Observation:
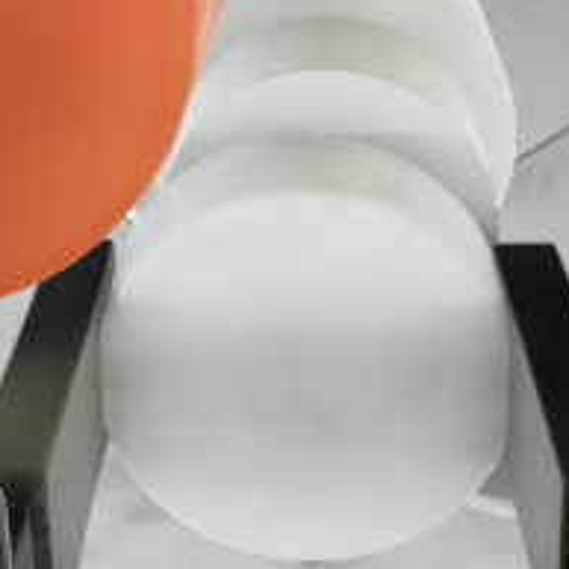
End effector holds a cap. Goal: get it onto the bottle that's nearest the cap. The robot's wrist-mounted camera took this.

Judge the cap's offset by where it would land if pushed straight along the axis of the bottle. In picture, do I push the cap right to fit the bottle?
Yes
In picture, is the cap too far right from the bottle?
No
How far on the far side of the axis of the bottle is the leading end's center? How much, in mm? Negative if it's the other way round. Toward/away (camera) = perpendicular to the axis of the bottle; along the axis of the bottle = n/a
10.2
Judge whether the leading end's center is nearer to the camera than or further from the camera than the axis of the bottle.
Further
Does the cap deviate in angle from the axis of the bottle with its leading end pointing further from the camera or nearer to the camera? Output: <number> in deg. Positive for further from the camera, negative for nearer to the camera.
0
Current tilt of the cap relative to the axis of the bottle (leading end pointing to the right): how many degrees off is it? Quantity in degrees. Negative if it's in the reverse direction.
-2
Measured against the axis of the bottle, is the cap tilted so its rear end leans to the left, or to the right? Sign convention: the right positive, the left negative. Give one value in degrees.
2
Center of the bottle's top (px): [327, 228]
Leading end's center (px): [305, 311]
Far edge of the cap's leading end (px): [300, 476]
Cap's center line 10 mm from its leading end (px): [305, 365]
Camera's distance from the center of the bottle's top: 14.1 cm
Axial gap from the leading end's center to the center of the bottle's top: 1.9 mm
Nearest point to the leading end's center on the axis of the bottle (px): [327, 236]
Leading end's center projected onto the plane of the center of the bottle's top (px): [305, 302]
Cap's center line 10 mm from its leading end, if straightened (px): [302, 366]
